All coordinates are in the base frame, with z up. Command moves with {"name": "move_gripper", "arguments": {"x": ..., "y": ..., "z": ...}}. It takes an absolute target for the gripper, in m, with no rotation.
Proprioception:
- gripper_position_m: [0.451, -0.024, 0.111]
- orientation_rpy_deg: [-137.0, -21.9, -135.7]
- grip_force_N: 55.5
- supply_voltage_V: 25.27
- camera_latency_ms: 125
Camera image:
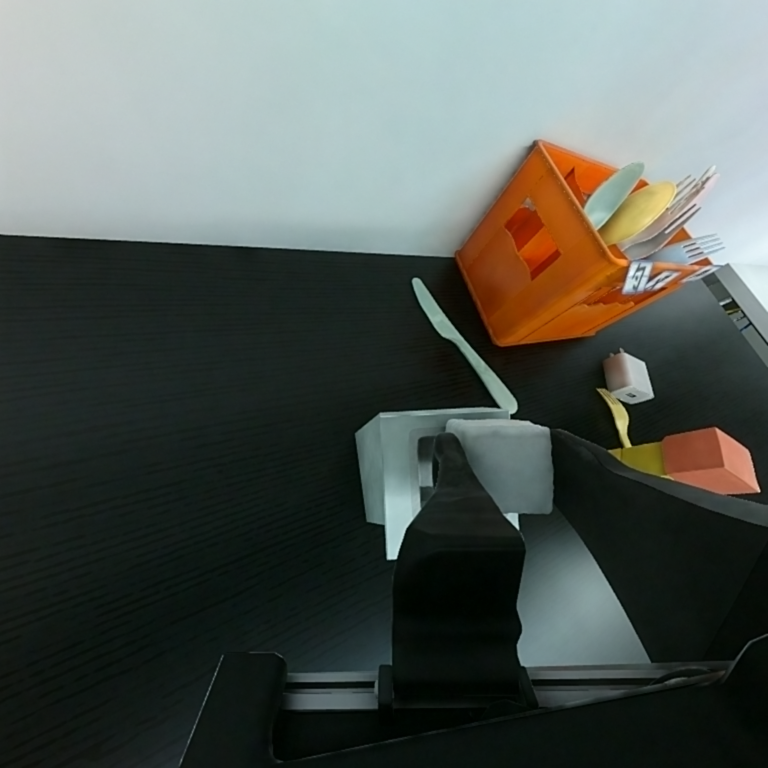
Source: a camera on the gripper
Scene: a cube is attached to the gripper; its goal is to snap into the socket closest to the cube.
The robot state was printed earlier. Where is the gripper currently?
[0.451, -0.024, 0.111]
